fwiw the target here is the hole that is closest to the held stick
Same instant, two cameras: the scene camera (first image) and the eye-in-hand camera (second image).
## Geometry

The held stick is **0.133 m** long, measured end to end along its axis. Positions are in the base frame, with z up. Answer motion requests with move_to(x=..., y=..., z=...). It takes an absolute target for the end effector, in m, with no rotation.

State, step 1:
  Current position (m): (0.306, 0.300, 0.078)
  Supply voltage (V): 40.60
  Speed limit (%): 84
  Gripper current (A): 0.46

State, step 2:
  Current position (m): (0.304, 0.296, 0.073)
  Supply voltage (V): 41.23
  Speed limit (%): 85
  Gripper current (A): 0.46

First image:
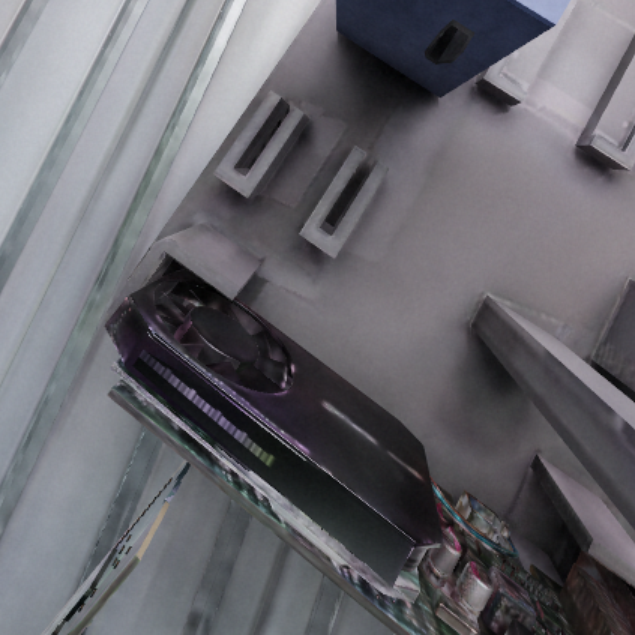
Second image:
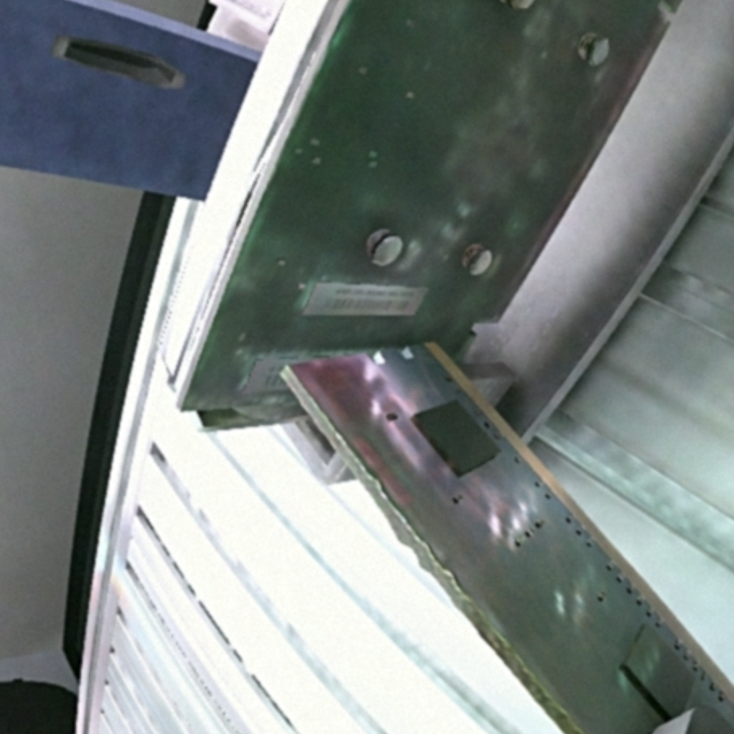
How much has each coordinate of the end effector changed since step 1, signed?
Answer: (-0.002, -0.004, -0.005)
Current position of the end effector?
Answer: (0.304, 0.296, 0.073)
